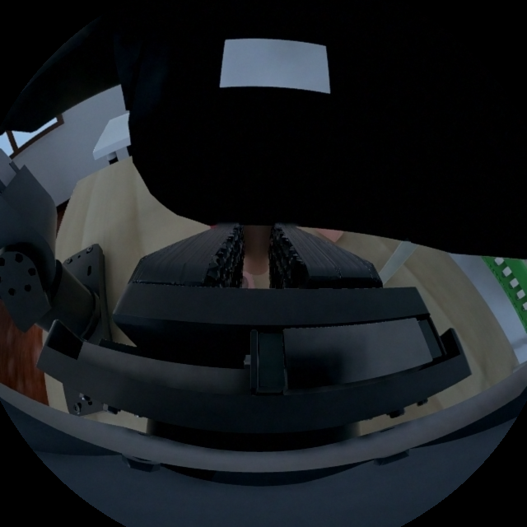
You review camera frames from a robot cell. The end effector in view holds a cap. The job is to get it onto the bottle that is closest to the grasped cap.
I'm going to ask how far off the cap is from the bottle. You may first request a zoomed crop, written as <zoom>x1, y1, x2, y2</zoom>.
<zoom>210, 190, 320, 300</zoom>
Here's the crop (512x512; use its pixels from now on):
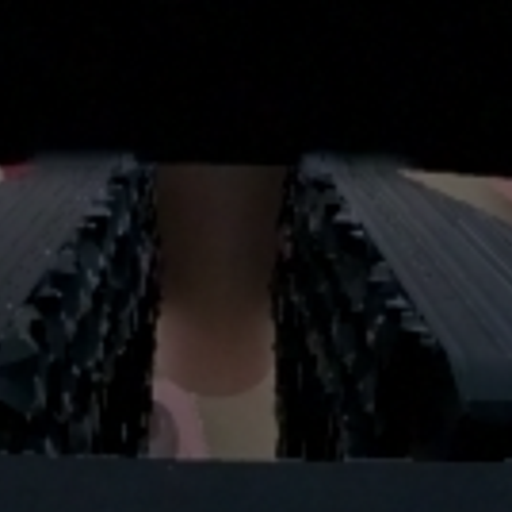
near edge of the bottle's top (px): [142, 453]
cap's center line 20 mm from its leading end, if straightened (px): [219, 247]
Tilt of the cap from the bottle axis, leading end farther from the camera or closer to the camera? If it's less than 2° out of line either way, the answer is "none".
none
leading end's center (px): [215, 345]
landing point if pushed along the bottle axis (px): [212, 429]
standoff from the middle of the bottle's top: 22.1 mm
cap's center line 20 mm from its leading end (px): [217, 249]
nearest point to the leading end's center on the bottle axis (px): [136, 340]
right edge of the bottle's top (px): [175, 423]
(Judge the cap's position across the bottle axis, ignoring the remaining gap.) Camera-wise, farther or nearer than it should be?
Nearer
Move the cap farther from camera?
Yes
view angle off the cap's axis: 36°
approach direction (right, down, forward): [-0.05, 0.60, 0.80]
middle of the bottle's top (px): [142, 424]
